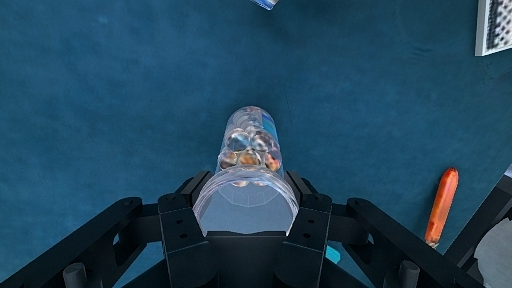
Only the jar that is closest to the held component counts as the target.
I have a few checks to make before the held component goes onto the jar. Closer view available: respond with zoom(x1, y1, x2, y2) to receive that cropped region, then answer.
zoom(160, 118, 330, 288)
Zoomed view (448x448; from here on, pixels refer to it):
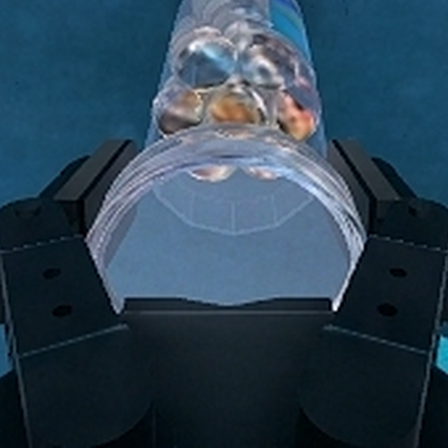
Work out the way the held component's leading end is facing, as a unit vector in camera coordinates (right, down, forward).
[-0.05, -0.23, 0.97]
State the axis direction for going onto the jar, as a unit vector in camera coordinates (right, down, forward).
[-0.04, -0.37, 0.93]
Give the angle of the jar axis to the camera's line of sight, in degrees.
31 deg
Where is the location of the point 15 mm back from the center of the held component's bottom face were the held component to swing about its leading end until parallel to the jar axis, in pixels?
(229, 299)
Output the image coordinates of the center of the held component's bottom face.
(229, 246)
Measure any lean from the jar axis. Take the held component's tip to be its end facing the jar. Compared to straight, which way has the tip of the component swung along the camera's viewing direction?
Away from the camera
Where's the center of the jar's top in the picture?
(236, 158)
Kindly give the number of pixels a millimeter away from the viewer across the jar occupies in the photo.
3.3
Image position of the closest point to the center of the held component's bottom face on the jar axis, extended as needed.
(239, 243)
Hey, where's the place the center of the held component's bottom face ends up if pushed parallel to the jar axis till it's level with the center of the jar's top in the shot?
(228, 161)
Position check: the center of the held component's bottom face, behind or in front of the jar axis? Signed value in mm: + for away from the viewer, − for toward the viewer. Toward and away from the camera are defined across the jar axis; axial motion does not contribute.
1
